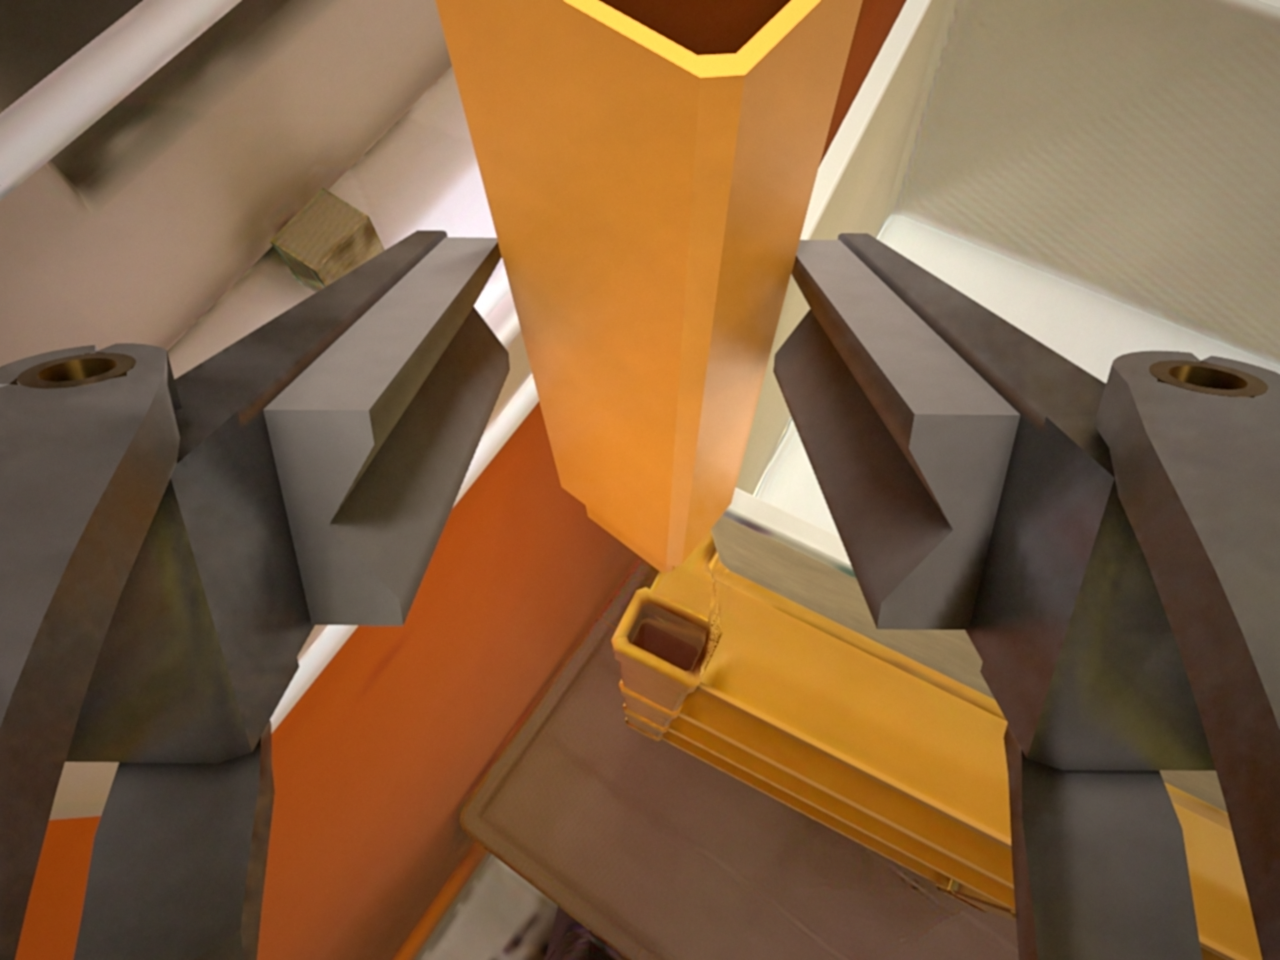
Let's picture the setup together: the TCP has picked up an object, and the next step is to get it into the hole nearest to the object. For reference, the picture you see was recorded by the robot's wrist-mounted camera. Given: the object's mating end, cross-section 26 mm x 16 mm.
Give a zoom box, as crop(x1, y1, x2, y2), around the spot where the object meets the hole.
crop(290, 160, 860, 730)
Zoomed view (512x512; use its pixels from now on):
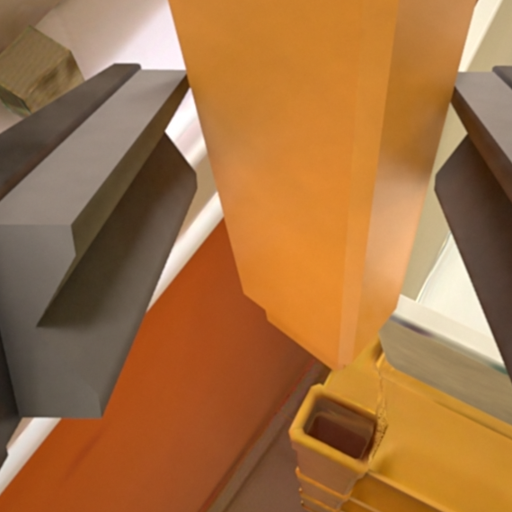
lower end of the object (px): (319, 322)
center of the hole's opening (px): (338, 428)
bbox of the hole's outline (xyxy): [300, 395, 377, 462]
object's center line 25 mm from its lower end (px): (318, 286)
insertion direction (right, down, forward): [-0.01, 0.34, 0.94]
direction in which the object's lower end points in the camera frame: [0.01, 0.39, 0.92]
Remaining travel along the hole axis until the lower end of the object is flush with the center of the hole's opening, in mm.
Unclear when looking along the axis: probably 108 to 139 mm. A look from the side would settle it.
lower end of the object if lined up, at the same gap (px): (358, 356)
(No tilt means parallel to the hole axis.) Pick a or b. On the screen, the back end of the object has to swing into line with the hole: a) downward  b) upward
a
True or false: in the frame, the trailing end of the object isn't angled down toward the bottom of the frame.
True
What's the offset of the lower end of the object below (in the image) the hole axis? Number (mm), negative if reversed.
-9
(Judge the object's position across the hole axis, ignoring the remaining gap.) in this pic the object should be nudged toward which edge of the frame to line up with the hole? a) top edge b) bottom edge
b
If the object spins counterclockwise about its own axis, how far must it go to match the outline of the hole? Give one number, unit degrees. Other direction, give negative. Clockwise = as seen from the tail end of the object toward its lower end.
12
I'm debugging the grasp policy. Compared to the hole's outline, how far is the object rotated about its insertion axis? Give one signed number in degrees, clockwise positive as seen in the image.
12°
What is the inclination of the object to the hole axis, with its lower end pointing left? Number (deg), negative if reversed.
-1
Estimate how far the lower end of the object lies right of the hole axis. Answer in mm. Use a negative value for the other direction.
-10
